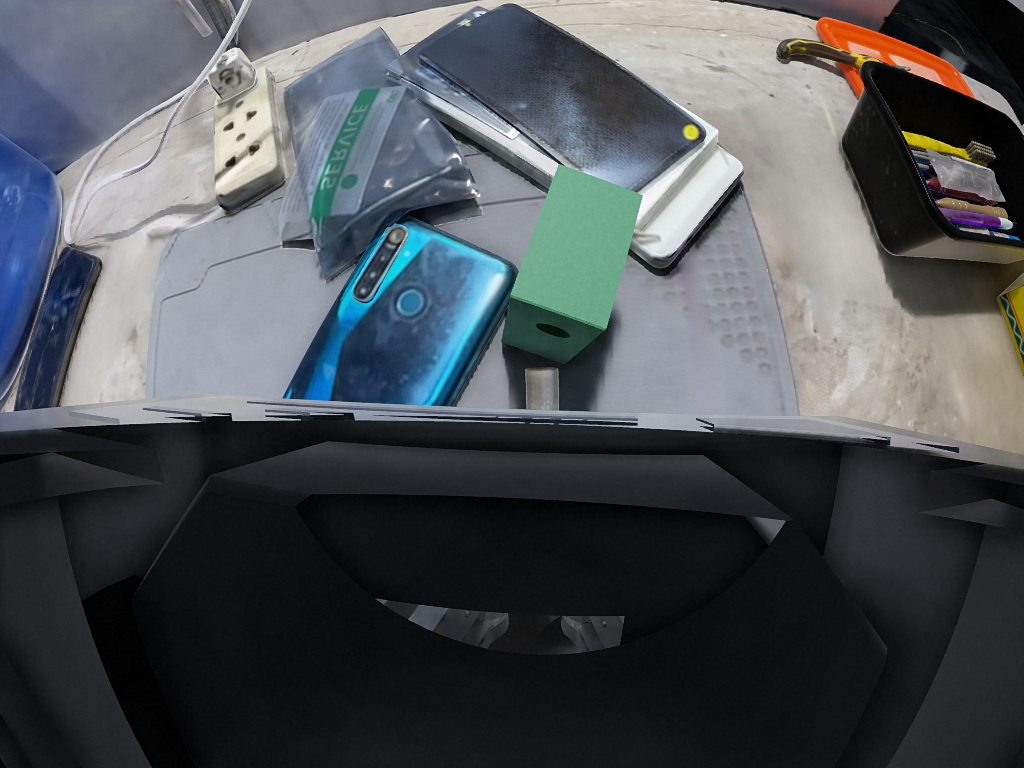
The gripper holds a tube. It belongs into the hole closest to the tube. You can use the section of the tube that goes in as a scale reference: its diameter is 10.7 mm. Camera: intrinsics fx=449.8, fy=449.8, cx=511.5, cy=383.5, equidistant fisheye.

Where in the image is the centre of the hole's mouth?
(552, 330)

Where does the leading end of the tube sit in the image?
(541, 369)

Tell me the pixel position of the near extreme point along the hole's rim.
(554, 326)

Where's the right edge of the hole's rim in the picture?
(570, 336)

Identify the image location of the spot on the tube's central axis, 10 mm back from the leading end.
(542, 399)

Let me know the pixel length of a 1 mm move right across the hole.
3.0

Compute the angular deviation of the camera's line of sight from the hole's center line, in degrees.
74.8°

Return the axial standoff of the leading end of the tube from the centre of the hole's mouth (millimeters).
13.4 mm

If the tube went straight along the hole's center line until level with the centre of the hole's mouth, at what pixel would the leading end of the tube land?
(554, 331)

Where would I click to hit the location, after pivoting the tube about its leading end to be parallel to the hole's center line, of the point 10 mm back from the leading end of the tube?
(532, 397)

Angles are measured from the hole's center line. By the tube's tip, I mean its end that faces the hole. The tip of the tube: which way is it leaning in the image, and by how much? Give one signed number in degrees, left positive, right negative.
19.6°

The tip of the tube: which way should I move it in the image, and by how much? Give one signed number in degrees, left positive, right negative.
-19.6°

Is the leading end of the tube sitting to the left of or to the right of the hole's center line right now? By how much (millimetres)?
right, 0.5 mm
